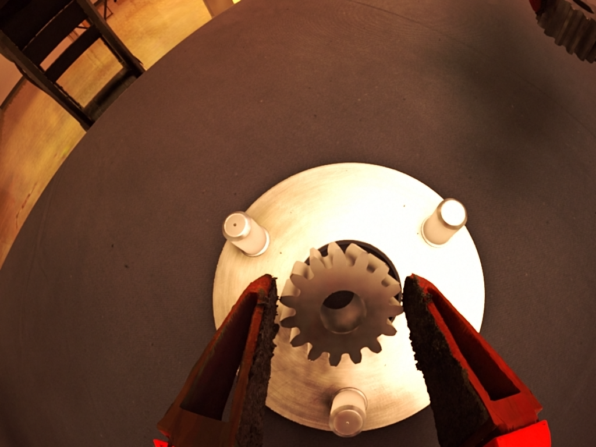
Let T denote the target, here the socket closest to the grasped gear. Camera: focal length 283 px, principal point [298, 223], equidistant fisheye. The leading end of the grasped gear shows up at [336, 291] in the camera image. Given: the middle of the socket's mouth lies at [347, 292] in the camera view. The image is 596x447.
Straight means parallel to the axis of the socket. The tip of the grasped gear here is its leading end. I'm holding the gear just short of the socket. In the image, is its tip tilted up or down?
Up

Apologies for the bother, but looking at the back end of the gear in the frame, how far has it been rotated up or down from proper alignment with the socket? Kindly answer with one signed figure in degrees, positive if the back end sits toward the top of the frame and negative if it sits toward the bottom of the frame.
-21.2°

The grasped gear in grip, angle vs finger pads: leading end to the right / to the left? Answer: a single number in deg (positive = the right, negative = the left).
0.0

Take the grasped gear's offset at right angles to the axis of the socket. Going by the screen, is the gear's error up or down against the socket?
The error is down on the screen.

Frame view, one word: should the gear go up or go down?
up

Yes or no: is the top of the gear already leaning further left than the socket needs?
no
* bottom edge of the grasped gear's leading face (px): [335, 338]
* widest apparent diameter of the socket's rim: 108 px
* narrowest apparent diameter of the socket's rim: 105 px
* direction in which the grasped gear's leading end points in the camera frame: [0.04, -0.03, 1.00]

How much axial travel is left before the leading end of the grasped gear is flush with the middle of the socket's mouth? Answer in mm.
Hard to tell from nearly end-on: about 13 to 27 mm. A look from the side would settle it.
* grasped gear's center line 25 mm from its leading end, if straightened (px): [332, 285]
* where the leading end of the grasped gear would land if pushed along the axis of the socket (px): [337, 294]
